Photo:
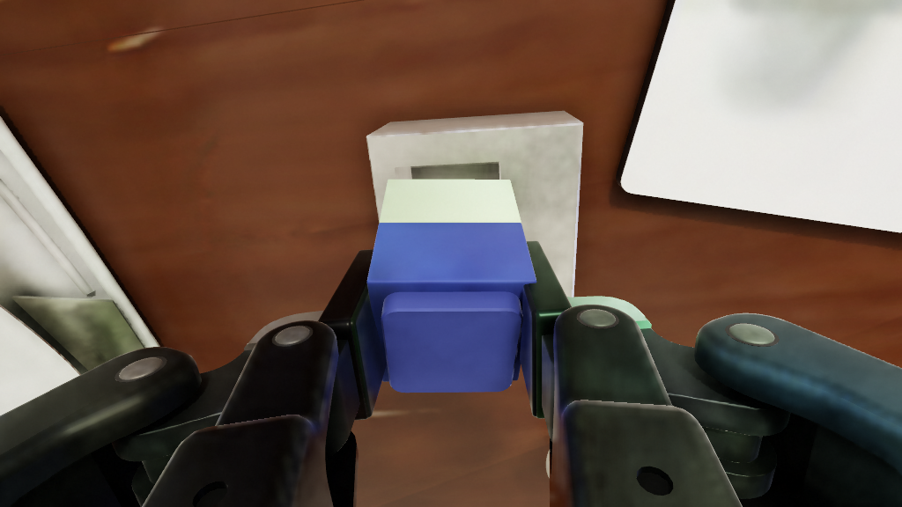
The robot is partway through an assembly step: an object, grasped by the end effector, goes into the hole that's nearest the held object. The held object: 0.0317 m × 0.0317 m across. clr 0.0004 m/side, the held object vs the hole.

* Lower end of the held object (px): [448, 228]
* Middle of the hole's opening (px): [450, 215]
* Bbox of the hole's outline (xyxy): [394, 161, 502, 262]
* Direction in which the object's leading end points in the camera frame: [-0.02, -0.63, 0.78]
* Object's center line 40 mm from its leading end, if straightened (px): [430, 302]
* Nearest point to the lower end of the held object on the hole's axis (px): [445, 234]

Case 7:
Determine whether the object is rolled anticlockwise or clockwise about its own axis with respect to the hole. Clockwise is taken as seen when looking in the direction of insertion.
Clockwise

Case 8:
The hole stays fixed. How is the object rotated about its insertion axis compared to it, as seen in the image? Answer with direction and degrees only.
clockwise 5.2 degrees

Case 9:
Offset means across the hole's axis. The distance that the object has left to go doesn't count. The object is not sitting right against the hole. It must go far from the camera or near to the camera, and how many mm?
Far from the camera, by 2.0 mm.

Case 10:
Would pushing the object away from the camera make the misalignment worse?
No

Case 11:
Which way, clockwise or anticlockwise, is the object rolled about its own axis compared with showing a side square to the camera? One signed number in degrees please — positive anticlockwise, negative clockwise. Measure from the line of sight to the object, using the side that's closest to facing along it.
-1.5

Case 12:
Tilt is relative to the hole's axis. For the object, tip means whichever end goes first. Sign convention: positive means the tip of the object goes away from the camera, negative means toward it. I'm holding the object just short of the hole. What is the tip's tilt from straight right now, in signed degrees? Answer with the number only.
-12.9

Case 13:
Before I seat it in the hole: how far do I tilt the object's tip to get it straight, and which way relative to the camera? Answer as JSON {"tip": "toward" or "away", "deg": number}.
{"tip": "away", "deg": 12.9}

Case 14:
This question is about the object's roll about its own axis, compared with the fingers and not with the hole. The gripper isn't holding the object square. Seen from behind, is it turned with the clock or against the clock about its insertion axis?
It's turned with the clock.

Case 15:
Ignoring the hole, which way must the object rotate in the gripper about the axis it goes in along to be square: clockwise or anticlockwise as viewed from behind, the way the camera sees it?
anticlockwise

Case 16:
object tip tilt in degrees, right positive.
-8.6

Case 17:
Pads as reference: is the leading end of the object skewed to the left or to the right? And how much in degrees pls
Left, 0.8°
